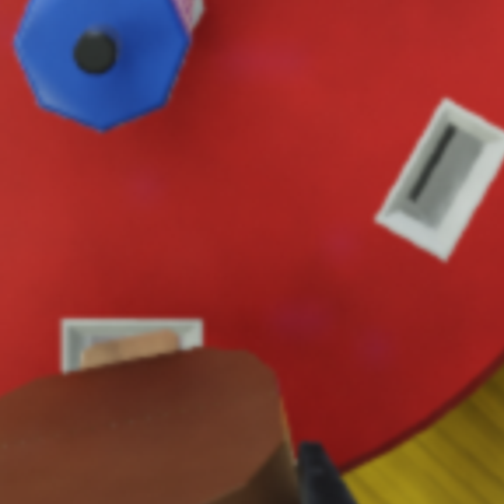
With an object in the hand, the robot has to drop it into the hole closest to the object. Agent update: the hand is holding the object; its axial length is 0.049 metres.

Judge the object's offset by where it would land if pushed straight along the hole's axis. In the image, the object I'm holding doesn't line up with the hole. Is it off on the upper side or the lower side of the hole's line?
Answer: upper
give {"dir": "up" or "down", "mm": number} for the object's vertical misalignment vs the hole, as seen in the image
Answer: {"dir": "up", "mm": 4.6}
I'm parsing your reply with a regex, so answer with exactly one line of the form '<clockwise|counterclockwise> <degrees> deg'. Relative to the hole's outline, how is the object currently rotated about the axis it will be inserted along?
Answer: counterclockwise 12 deg
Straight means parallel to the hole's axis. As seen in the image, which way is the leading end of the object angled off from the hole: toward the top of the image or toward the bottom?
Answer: top
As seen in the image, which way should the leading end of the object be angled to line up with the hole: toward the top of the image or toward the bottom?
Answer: bottom
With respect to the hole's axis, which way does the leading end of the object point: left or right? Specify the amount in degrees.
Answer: 0 degrees
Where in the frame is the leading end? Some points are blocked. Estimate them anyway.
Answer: [133, 342]
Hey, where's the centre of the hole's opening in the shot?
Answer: [132, 360]
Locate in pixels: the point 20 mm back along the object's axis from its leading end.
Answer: [126, 424]
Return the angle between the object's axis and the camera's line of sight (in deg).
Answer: 19
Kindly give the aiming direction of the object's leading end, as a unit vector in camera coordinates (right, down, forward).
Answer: [0.05, -0.05, 1.00]
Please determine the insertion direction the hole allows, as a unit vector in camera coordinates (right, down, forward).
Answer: [0.06, 0.03, 1.00]
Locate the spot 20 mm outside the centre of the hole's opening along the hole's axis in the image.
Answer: [124, 420]
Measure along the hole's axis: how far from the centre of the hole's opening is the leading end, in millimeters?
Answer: Unclear from nearly end-on: roughly 5 to 24 mm. A look from the side would help.
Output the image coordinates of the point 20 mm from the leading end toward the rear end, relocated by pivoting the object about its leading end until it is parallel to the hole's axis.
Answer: [126, 404]
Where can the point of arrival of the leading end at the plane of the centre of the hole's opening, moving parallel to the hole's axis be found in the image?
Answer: [137, 314]
